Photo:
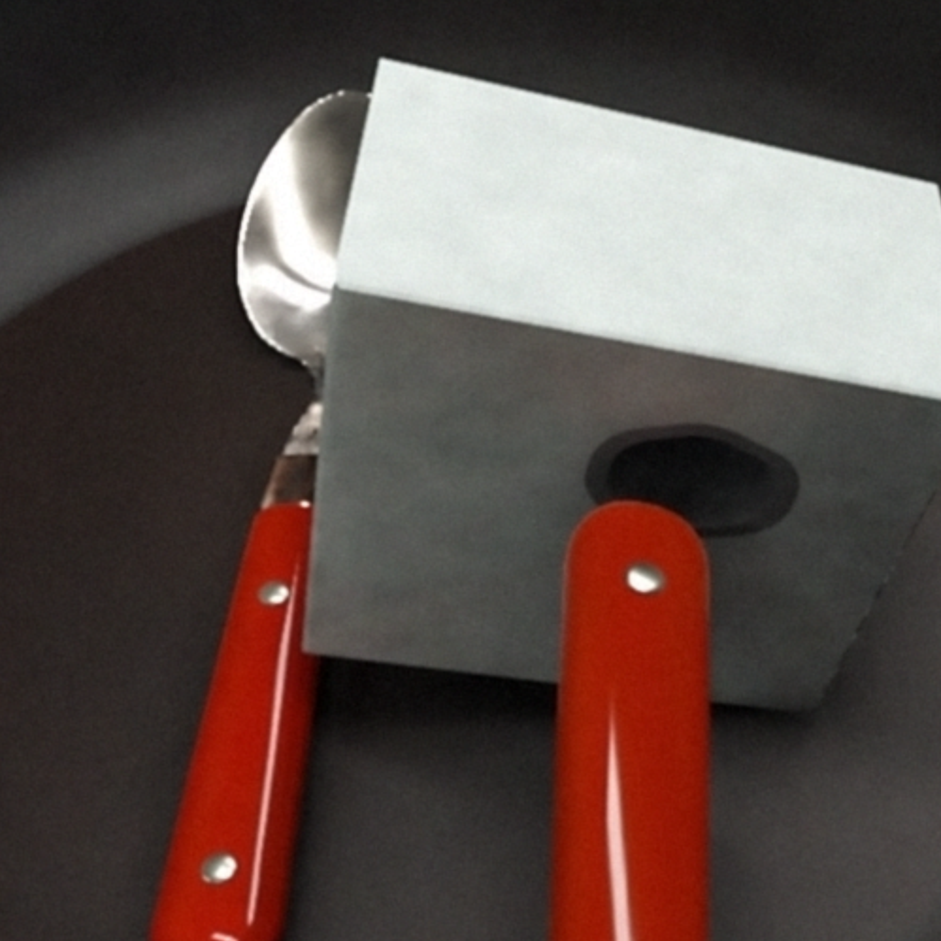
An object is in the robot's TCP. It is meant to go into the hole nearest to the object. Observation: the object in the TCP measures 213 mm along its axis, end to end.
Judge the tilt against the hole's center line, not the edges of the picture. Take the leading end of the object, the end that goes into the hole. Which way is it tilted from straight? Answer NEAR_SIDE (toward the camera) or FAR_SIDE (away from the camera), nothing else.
FAR_SIDE
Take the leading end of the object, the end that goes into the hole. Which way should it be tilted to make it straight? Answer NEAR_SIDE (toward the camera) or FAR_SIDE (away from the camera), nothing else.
NEAR_SIDE
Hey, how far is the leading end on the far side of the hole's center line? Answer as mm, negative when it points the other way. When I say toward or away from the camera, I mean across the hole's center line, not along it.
-5.4
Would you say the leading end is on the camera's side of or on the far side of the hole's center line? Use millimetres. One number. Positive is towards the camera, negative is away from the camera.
5.4
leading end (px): (638, 514)
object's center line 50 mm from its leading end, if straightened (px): (639, 867)
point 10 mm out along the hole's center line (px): (695, 539)
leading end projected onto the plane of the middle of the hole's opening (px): (638, 457)
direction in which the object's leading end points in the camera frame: [-0.05, -0.71, 0.70]
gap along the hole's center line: 10.2 mm
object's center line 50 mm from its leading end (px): (631, 847)
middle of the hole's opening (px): (693, 484)
